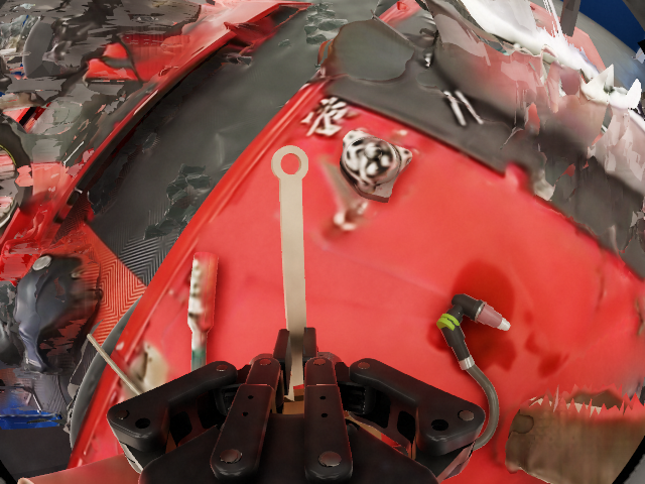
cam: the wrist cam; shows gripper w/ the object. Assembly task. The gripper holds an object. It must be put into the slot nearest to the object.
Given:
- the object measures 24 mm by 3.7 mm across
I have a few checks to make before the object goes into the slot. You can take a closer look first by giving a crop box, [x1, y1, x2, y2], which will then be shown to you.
[250, 260, 410, 420]
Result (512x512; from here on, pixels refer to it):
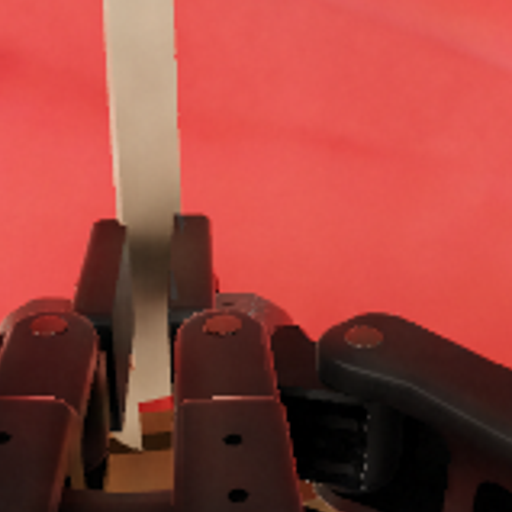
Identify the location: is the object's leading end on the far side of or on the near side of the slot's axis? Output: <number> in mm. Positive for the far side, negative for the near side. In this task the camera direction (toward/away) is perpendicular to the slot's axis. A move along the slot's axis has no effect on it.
-0.4
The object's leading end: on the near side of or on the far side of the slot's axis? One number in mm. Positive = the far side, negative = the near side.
-0.4
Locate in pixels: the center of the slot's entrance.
[163, 440]
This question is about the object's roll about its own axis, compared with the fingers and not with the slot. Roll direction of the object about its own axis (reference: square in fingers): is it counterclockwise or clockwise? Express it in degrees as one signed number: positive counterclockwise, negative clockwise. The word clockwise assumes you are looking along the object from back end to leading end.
22
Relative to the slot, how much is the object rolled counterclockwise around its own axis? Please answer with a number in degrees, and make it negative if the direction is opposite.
22
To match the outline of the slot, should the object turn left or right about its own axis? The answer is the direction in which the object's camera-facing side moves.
left
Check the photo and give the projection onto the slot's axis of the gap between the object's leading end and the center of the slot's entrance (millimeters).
1.1 mm
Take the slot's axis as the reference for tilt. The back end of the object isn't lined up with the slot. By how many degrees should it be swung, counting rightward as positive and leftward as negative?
-8°
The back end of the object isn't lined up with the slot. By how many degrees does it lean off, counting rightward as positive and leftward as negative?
+8°
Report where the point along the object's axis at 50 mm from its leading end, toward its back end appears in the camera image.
[150, 230]
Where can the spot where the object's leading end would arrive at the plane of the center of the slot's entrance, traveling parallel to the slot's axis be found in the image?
[166, 441]
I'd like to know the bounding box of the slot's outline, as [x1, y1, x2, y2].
[101, 424, 226, 455]
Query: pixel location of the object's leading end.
[165, 438]
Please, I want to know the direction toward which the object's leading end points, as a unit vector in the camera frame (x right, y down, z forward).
[0.02, 0.98, 0.18]
